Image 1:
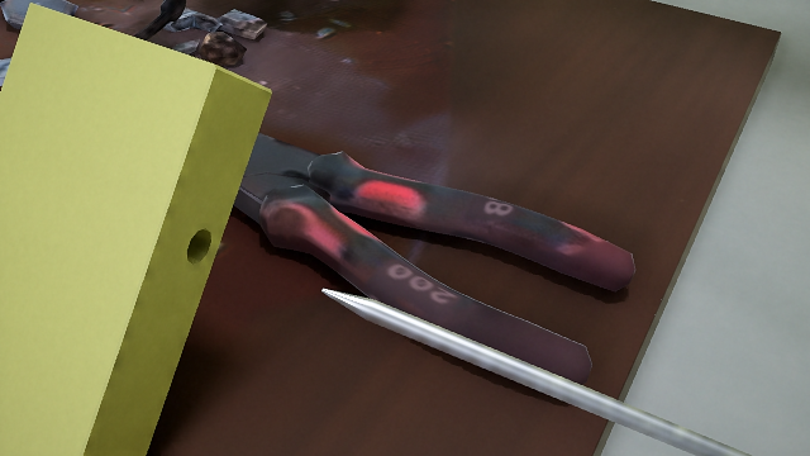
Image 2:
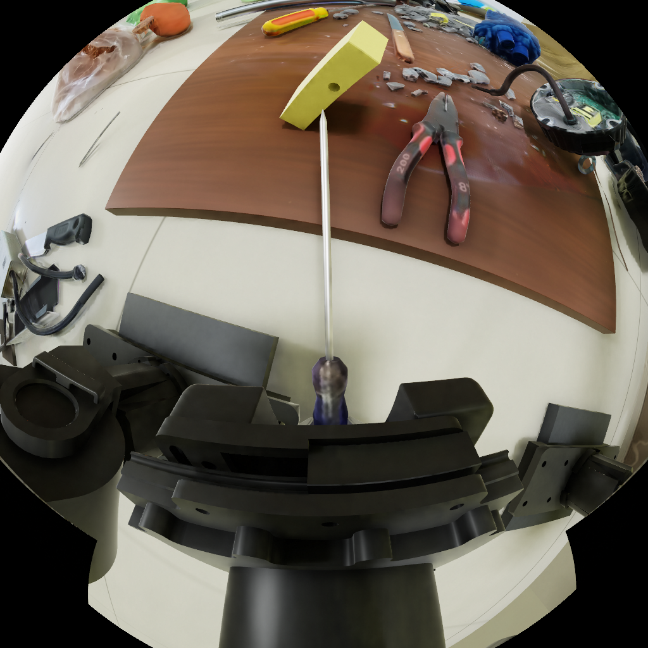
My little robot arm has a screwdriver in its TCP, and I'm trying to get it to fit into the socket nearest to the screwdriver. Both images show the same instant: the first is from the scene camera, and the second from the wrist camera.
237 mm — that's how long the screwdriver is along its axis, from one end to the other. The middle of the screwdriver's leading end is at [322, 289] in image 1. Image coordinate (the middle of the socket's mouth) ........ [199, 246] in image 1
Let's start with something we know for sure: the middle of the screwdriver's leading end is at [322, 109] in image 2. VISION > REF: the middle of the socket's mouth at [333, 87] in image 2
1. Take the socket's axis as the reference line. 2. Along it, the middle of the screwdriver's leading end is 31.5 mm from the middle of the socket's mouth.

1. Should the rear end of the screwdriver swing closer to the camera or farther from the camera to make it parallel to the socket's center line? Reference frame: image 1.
Closer
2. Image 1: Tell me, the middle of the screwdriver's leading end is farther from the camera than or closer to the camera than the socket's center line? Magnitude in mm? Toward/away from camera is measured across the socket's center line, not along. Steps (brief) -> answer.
Image 1: leading end at [322, 289], socket at [199, 246]
Image 2: leading end at [322, 109], socket at [333, 87]
Let g be the gap along the axis, d the offset away from image 1's camera, and s the offset downward in image 1
s ≈ -1.6 mm
In image 1 it looks 26.4 mm out along the axis: 0.85 g + 0.52 d = 26.4
In image 2 it looks 0.0 mm across the axis (right is positive): 0.91 d - 0.41 s = 0.0
Solving: g = 31.5 mm, d = -0.7 mm
Answer: Closer, 0.7 mm
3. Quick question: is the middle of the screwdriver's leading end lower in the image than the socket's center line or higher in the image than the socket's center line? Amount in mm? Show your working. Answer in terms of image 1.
Leading end at [322, 289], socket at [199, 246]
Gap along the axis ≈ 31.5 mm
Pushed straight in, it lands at [200, 239]
Its miss has a component of 7.2 px up in the image
Scale that way ≈ 4.59 px/mm
Offset = 7.2 / 4.59 = 1.6 mm
Answer: Higher, 1.6 mm
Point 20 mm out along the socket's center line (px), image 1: [274, 278]
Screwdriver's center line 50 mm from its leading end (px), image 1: [544, 381]
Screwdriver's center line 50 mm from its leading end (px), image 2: [325, 178]
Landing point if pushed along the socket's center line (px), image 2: [334, 85]
